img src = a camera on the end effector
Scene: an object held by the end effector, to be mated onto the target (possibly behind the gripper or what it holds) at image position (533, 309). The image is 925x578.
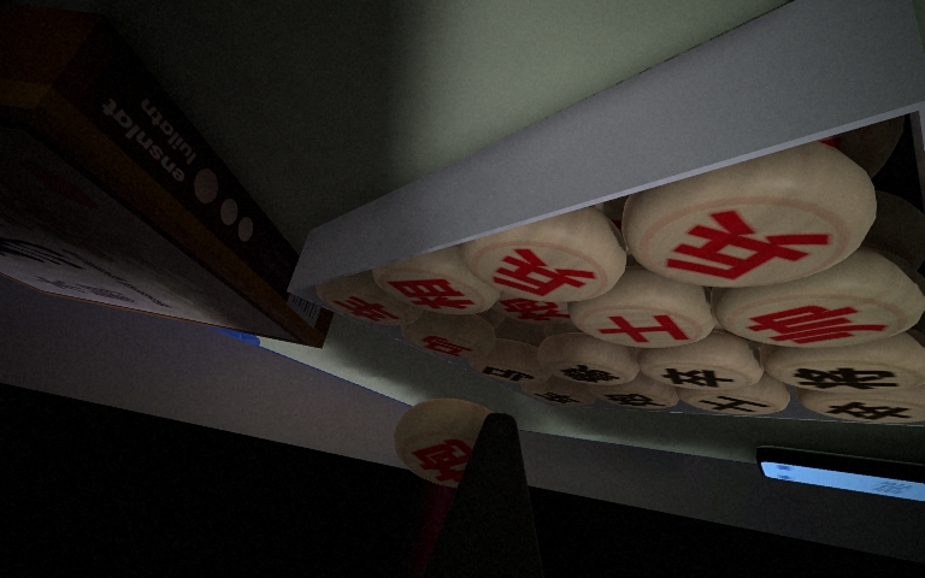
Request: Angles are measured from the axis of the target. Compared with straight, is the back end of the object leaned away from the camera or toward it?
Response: Toward the camera
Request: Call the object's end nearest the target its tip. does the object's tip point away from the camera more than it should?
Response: yes
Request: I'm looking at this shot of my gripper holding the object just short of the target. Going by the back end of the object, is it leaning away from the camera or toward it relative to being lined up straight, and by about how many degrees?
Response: Toward the camera, 27°
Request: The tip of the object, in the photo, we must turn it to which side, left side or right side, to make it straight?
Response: right
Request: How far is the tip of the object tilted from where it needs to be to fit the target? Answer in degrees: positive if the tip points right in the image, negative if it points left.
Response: -2°
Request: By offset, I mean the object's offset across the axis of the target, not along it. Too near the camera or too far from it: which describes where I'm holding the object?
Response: Too far from it.
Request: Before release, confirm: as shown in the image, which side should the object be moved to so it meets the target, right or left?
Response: Right
